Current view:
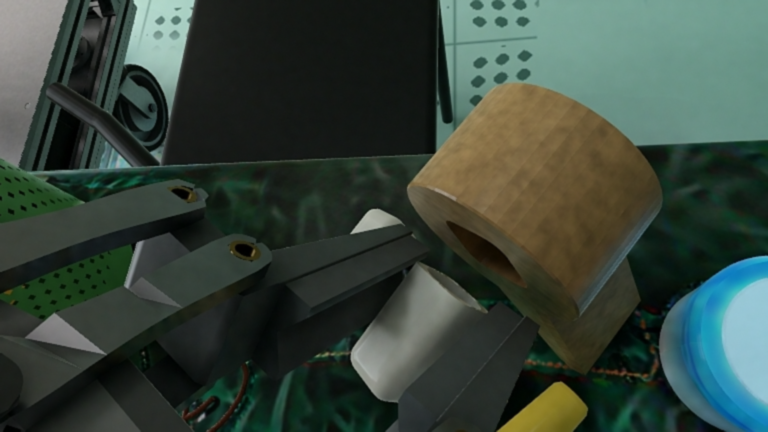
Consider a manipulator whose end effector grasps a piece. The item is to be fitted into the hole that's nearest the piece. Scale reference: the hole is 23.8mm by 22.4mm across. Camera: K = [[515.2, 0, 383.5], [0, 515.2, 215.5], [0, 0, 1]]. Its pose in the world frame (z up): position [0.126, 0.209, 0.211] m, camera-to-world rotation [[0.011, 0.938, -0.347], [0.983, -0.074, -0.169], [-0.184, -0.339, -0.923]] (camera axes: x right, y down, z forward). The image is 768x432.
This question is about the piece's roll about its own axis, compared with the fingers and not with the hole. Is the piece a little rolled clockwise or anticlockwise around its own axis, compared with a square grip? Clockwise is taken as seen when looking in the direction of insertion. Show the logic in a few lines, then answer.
Across its leading end, its midline runs from (431, 267) to (478, 308)
Square in the fingers, that would run from (425, 265) to (483, 310)
So it's rolled about 22° anticlockwise
So: anticlockwise
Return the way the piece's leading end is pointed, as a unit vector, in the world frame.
[-0.72, 0.64, 0.26]
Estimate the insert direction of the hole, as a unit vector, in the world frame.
[-0.75, 0.66, 0.00]
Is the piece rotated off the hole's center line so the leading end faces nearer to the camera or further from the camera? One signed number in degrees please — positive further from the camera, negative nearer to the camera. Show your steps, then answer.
If it were straight, the piece would be seen about 83° from end-on
It's seen about 98° from end-on
Its back end leans 98 - 83 = 15° further from the camera, so its leading end points nearer to the camera
So: -15
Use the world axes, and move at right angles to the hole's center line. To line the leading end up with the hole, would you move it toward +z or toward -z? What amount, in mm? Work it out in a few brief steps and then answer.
Move to the right ≈ 1.1 mm, along [0.65, 0.74, -0.17]
Move further from the camera ≈ -4.8 mm, along [-0.11, -0.13, -0.99]
z: 1.1 × -0.17 + -4.8 × -0.99 = 4.6 mm
So: +z, 4.6 mm
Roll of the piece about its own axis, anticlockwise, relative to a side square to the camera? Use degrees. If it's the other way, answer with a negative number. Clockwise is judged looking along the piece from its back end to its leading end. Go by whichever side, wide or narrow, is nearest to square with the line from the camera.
32
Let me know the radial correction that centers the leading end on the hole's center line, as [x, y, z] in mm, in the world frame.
[1.2, 1.4, 4.6]
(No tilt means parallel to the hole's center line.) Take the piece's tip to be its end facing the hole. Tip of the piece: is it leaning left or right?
Left.
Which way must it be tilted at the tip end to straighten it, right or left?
right
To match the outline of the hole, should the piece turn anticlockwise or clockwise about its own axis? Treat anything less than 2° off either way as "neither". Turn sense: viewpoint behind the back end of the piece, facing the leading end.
anticlockwise
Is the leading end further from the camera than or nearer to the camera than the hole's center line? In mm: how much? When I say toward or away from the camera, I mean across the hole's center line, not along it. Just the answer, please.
further, 4.8 mm
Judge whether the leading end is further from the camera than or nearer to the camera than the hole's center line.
further
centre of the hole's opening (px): (485, 254)
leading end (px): (453, 287)
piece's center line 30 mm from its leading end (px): (391, 371)
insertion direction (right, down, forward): [0.65, -0.75, 0.15]
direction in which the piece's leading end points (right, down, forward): [0.58, -0.81, -0.10]
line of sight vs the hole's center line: 78°
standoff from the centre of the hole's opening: 11.9 mm
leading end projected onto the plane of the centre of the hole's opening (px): (480, 254)
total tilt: 15°
